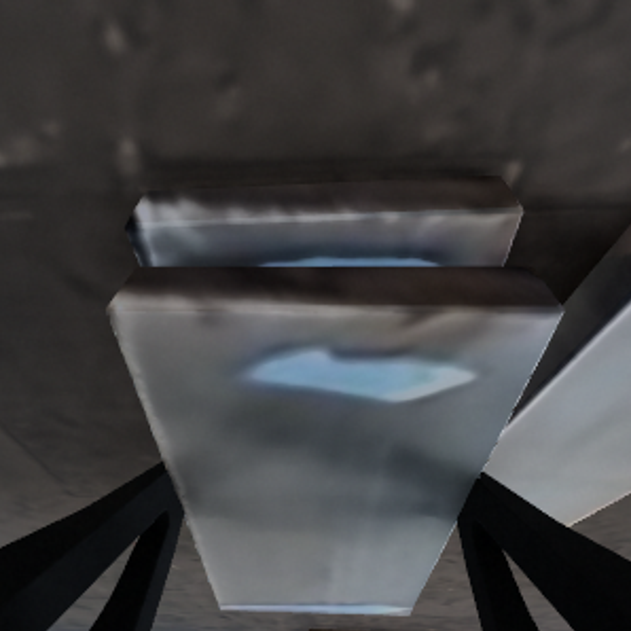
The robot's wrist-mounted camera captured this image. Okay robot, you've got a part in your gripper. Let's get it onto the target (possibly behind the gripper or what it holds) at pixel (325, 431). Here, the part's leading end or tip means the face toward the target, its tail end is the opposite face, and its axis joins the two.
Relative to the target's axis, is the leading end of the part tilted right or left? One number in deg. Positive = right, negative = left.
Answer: 0.6

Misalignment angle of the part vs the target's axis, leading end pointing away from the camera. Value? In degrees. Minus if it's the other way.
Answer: 6.7

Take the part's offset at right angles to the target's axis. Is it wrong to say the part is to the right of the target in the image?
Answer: Yes

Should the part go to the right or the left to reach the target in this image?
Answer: The right

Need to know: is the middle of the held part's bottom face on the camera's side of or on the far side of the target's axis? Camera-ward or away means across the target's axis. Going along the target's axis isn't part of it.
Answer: far side

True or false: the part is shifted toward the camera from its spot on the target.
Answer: False

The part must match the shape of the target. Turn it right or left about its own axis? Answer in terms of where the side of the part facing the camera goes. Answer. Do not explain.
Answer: left

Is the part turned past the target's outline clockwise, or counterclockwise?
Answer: clockwise

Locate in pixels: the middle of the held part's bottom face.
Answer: [318, 479]

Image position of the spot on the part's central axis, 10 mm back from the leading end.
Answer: [318, 510]

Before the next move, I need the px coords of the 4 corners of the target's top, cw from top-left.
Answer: [108, 221], [528, 209], [414, 517], [245, 517]

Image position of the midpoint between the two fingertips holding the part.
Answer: [320, 476]

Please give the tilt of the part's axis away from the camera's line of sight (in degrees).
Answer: 59.0°

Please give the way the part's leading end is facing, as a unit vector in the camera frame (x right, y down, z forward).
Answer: [0.03, -0.65, 0.76]

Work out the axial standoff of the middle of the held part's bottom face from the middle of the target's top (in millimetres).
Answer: 14.8 mm

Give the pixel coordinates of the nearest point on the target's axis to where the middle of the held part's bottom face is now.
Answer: [324, 473]

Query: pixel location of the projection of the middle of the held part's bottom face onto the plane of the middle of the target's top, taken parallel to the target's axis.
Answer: [319, 437]

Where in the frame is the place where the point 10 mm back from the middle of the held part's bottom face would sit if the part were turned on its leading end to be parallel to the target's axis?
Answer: [318, 511]

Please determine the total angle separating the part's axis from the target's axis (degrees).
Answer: 6.8°
